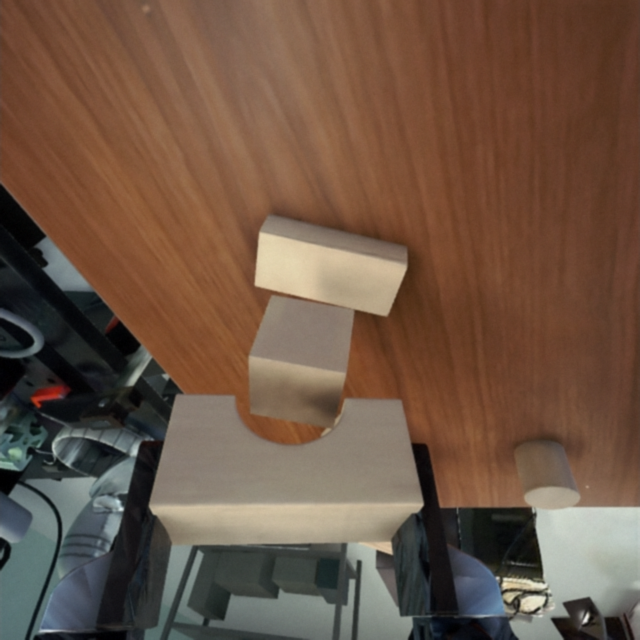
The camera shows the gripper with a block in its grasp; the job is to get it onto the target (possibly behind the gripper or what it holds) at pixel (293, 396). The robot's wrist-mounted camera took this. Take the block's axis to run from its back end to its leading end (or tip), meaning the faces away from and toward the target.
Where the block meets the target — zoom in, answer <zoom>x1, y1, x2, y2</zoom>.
<zoom>70, 240, 450, 620</zoom>
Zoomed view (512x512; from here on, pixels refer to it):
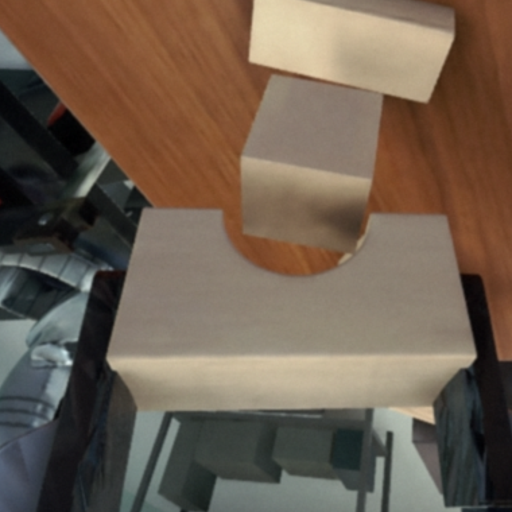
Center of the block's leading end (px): (295, 245)
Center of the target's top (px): (301, 210)
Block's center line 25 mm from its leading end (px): (293, 366)
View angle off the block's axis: 61°
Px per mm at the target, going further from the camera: 2.5
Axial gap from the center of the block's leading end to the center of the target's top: 9.6 mm
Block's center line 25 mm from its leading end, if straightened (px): (268, 361)
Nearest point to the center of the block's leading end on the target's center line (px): (293, 245)
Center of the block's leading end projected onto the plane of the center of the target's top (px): (303, 210)

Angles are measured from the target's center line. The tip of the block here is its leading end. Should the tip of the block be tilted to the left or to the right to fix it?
The tip should be tilted to the right.

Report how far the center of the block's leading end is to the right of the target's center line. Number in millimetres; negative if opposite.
0.5

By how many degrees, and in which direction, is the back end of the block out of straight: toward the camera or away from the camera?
2°, away from the camera

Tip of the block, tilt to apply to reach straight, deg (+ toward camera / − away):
-2°

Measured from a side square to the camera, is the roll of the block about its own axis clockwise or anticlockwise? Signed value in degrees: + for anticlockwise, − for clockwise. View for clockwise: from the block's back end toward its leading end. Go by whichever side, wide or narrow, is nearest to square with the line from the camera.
-2

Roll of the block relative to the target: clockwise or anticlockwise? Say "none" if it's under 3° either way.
none
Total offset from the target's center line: 0.6 mm
